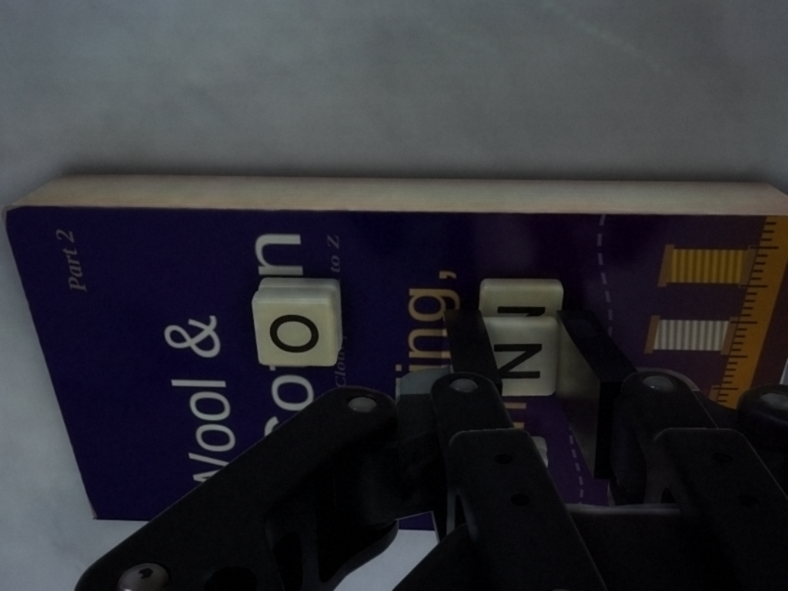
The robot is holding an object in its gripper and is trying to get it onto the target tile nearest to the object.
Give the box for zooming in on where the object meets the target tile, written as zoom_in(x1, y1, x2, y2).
zoom_in(420, 200, 640, 420)
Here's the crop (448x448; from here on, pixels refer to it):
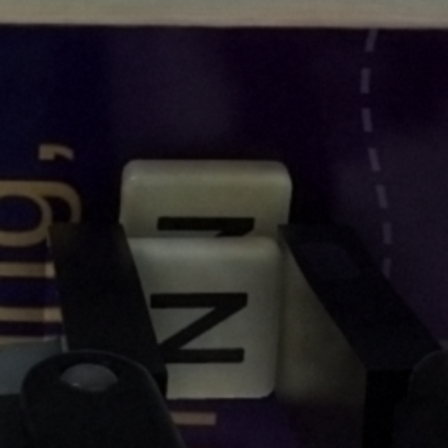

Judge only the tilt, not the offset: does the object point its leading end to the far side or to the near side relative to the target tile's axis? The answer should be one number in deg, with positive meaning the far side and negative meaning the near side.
9

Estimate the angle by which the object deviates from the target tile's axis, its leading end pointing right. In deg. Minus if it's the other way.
-4

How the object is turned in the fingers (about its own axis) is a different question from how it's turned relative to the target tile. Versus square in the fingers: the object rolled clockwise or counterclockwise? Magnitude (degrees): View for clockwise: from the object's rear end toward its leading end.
1° counterclockwise

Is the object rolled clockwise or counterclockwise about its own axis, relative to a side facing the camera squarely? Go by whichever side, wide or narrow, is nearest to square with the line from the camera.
clockwise

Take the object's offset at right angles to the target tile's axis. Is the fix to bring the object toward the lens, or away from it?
Toward the lens, 6.9 mm.

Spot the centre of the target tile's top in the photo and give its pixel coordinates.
(203, 248)

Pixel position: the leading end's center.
(191, 311)

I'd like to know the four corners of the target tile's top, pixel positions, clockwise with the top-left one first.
(124, 175), (295, 177), (278, 318), (116, 316)

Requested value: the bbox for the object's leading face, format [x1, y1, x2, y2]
[108, 234, 278, 385]

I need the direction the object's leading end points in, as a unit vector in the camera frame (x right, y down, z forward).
[0.00, -0.35, 0.94]

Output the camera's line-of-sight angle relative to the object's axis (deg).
26

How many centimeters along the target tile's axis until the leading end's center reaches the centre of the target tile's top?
0.22 cm

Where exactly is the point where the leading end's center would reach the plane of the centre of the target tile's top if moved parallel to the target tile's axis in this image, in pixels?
(189, 301)
